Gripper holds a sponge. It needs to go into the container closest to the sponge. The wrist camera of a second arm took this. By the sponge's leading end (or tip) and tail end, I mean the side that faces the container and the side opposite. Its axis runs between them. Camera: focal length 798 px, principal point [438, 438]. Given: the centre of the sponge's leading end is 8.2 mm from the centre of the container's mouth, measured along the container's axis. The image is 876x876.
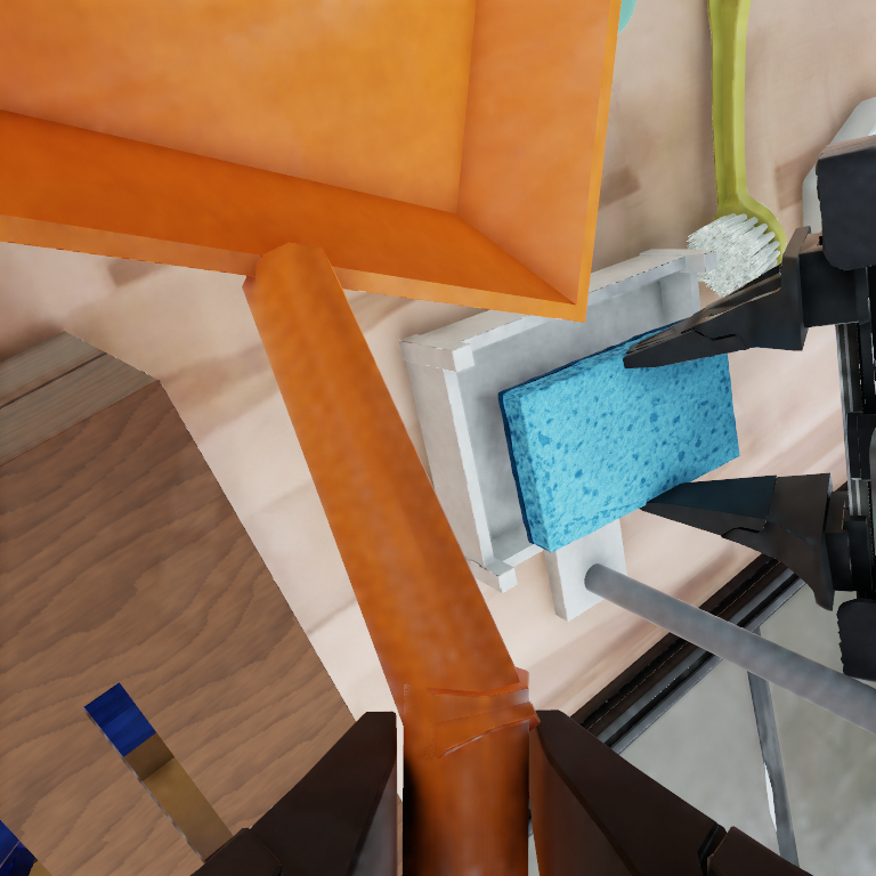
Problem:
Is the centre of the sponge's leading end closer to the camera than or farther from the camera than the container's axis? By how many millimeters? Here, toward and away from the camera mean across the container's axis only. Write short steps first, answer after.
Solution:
Leading end at [613, 423], container at [596, 409]
Gap along the axis ≈ 8.2 mm
Pushed straight in, it lands at [599, 420]
Its miss has a component of 5.7 px farther from the camera
Scale that way ≈ 1.71 px/mm
Offset = 5.7 / 1.71 = 3.3 mm
Answer: farther, 3.3 mm
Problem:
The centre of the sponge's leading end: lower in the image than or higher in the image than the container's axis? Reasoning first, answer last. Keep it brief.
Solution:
Leading end at [613, 423], container at [596, 409]
Gap along the axis ≈ 8.2 mm
Pushed straight in, it lands at [599, 420]
Its miss has a component of 9.5 px down in the image
Scale that way ≈ 2.43 px/mm
Offset = 9.5 / 2.43 = 3.9 mm
Answer: lower
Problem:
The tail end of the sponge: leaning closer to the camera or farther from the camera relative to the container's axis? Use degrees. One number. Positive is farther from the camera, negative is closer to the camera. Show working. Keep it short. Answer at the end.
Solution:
If it were straight, the sponge would be seen about 47° from end-on
It's seen about 42° from end-on
Its tail end leans 47 - 42 = 5° closer to the camera, so its leading end points farther from the camera
Answer: -5
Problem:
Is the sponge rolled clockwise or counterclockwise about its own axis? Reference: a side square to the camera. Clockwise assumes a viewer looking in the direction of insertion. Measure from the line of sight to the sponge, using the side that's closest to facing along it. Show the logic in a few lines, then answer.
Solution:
Across its leading end, its midline runs from [600, 348] to [626, 494]
Square to the camera, that would run from [632, 346] to [595, 499]
So it's rolled about 30° counterclockwise
Answer: counterclockwise
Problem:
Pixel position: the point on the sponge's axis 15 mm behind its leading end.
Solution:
[639, 429]
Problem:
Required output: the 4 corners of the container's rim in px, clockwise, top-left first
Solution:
[452, 357], [689, 265], [706, 449], [494, 566]
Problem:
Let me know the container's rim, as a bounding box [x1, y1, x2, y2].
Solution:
[452, 265, 706, 566]
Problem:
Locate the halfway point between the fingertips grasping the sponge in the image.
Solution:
[626, 426]
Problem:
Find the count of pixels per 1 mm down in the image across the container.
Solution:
2.4
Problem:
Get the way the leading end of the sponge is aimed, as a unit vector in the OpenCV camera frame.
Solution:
[-0.48, -0.17, 0.86]
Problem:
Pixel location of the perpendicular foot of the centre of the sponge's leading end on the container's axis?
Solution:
[610, 413]
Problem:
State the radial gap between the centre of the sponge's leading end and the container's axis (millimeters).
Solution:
5.1 mm
